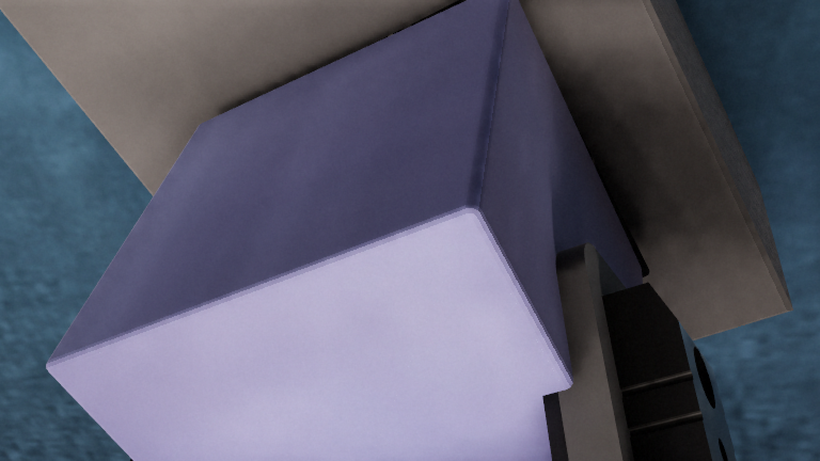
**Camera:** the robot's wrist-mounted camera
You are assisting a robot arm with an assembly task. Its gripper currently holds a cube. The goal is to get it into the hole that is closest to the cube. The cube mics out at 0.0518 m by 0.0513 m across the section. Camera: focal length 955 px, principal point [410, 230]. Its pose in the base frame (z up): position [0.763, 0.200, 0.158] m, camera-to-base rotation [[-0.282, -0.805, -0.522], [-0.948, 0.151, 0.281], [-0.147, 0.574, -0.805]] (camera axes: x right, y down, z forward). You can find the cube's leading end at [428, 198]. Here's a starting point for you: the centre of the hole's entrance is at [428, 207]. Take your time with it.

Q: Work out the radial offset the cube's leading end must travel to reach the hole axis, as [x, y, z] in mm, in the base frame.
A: [-3.2, 1.4, 0.0]
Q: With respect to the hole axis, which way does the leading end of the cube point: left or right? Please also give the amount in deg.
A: 1° left
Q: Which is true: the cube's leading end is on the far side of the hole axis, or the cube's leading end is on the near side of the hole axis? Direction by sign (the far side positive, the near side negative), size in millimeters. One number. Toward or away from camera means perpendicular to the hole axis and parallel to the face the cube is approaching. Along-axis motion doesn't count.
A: -3.5
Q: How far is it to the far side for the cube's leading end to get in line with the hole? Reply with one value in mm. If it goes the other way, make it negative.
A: 3.5
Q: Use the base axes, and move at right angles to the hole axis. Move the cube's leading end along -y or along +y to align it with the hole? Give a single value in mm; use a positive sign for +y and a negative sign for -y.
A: 1.4
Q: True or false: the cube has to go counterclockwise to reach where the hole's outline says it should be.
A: True.
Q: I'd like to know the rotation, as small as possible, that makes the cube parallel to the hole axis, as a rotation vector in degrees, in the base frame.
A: [0, 1, 0]
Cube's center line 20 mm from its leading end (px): [410, 281]
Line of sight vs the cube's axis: 35°
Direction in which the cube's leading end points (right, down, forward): [0.14, -0.58, 0.80]
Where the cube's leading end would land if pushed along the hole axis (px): [431, 188]
